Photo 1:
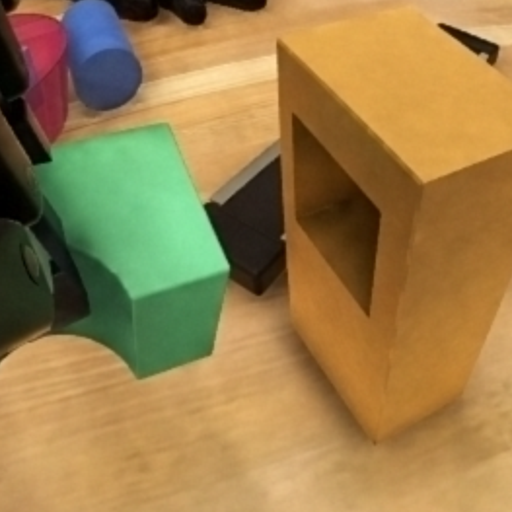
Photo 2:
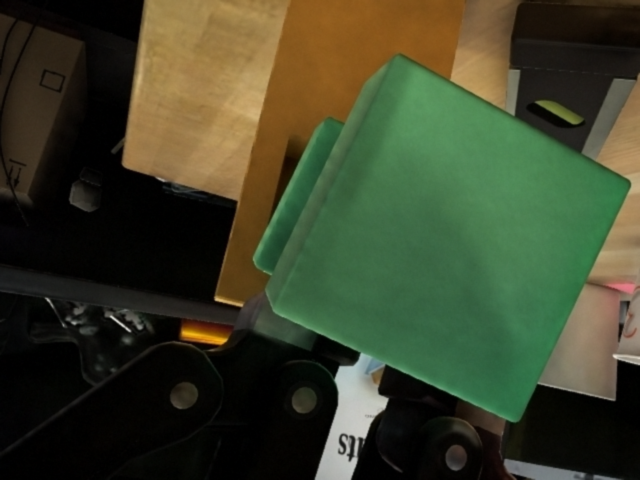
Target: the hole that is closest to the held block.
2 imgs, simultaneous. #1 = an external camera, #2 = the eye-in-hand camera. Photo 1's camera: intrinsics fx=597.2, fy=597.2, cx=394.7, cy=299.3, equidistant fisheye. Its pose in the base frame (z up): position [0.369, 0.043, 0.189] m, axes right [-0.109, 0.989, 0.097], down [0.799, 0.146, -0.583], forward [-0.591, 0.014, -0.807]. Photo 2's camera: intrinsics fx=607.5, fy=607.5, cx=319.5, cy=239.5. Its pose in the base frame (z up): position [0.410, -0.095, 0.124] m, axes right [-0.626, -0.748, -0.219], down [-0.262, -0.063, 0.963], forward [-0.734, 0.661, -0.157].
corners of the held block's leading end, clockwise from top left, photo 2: [316, 125], [445, 193], [383, 322], [251, 259]
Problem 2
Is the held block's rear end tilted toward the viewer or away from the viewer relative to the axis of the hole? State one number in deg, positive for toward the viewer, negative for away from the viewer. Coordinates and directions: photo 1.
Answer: 7
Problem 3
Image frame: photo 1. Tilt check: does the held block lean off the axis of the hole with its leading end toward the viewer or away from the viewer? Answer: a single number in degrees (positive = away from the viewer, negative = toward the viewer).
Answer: 7
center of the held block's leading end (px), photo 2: [350, 225]
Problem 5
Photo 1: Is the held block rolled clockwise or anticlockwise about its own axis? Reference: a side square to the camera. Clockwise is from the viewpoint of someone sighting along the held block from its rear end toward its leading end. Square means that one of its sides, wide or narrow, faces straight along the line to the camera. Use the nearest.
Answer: anticlockwise
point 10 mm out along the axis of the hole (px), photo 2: [343, 201]
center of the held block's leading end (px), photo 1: [189, 243]
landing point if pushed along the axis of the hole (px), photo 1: [333, 184]
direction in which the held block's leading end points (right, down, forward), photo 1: [0.81, -0.28, 0.52]
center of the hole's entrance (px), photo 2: [337, 207]
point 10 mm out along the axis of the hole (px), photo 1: [294, 231]
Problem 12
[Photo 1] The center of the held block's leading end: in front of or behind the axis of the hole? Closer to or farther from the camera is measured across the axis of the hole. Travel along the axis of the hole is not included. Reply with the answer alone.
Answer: in front
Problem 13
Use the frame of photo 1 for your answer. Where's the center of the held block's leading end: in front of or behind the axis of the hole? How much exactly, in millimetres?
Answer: in front, 9 mm
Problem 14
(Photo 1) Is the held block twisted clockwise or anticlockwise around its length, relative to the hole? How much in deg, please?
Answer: clockwise, 12 degrees
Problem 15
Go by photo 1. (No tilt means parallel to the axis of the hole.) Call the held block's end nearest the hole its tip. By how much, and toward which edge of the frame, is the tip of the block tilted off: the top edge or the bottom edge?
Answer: 8° toward the bottom edge
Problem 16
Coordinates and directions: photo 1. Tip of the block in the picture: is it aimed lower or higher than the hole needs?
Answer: lower
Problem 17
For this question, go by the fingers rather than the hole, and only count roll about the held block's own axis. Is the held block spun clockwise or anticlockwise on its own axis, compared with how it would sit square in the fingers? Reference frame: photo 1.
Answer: clockwise
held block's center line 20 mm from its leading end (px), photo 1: [99, 268]
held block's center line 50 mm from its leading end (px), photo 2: [409, 235]
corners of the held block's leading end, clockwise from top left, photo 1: [169, 119], [232, 268], [213, 355], [161, 225]
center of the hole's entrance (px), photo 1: [330, 216]
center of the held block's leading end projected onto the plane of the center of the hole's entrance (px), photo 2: [326, 242]
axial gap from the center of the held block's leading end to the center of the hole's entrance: 35 mm
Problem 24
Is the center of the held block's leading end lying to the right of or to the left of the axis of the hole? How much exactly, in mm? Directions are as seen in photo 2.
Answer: left, 3 mm
